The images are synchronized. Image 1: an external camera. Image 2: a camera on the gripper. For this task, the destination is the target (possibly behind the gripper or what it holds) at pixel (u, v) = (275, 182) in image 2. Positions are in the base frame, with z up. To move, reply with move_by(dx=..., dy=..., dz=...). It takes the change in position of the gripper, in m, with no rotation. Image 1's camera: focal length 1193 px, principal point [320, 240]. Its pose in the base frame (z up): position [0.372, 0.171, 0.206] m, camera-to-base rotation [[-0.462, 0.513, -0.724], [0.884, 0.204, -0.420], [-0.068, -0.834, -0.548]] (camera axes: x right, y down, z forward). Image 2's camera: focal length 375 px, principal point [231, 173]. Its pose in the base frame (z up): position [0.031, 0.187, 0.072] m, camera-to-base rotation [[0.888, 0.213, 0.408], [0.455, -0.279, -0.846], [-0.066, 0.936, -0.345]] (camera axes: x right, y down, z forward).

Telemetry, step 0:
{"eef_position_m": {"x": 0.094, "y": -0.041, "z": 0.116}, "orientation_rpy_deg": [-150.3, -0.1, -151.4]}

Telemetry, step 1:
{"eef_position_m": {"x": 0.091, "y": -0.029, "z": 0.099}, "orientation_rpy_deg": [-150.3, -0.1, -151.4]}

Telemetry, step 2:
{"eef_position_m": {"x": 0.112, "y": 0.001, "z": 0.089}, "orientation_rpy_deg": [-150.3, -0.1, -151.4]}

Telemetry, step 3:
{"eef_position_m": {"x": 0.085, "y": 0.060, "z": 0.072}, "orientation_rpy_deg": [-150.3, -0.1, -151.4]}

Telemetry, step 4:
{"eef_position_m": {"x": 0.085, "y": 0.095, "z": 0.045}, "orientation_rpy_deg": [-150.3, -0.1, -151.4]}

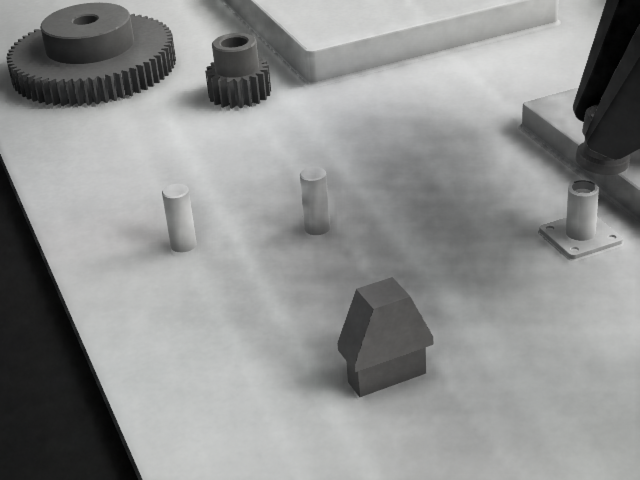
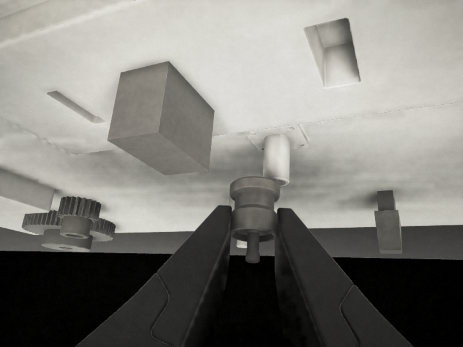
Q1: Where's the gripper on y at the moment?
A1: 0.095

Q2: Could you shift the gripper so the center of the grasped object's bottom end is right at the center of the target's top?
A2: move_by(dx=0.009, dy=-0.002, dz=-0.004)
